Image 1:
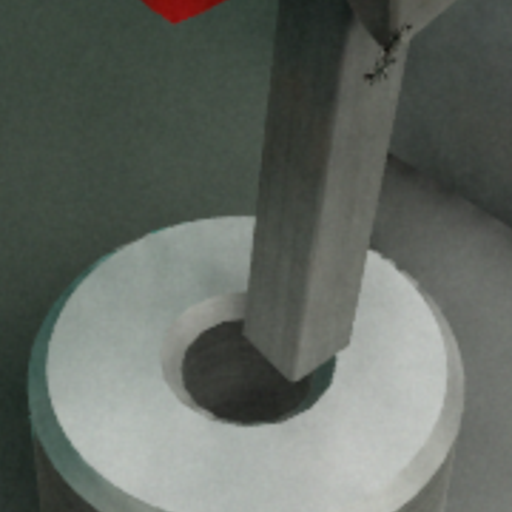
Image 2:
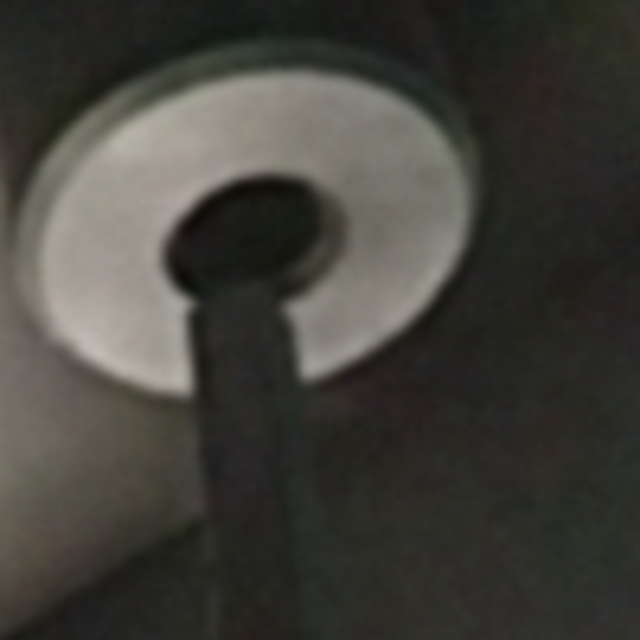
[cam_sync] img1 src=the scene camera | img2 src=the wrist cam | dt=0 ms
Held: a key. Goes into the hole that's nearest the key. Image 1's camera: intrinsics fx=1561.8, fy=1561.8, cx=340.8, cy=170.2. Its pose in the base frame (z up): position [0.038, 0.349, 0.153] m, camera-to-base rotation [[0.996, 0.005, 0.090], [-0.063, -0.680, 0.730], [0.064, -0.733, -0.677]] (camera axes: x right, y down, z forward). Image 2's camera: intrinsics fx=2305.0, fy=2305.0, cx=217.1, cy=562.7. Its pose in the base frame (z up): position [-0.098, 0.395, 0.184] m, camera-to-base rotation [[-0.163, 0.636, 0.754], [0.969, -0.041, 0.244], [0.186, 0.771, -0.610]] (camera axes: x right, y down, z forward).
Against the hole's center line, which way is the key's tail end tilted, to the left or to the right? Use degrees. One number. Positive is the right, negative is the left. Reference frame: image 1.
3
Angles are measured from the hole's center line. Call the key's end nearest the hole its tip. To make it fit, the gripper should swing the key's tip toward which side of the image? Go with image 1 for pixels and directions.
Right
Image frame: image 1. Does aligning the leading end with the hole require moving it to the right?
No
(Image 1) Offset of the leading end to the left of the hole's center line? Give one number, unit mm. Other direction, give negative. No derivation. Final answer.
-4.6
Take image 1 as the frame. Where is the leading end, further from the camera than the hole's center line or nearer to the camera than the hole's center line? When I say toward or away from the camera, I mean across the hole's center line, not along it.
Nearer
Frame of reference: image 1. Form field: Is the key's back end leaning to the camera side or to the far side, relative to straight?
The back end leans 6° to the camera side.
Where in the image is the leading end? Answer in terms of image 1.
[295, 339]
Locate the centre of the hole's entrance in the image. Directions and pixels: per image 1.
[248, 356]
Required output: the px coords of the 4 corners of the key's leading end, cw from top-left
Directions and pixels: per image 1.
[238, 333], [299, 293], [353, 345], [291, 387]
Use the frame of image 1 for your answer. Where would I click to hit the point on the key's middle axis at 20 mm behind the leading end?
[315, 208]
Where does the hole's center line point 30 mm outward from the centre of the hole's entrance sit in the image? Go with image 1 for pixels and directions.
[257, 132]
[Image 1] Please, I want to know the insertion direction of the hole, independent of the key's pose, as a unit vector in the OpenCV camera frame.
[-0.06, 0.73, 0.68]
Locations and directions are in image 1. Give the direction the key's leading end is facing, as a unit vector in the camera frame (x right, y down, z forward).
[-0.11, 0.66, 0.74]
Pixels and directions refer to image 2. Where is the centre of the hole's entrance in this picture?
[255, 244]
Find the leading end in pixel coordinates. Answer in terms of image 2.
[238, 313]
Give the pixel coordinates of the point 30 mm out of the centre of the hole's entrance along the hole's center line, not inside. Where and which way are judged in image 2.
[324, 488]
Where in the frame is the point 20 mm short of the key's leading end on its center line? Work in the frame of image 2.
[258, 480]
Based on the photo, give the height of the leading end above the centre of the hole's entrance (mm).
4.4
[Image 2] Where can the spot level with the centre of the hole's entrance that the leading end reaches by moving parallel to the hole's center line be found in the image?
[229, 280]
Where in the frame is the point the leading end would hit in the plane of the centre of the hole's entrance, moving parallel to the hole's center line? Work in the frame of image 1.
[293, 368]
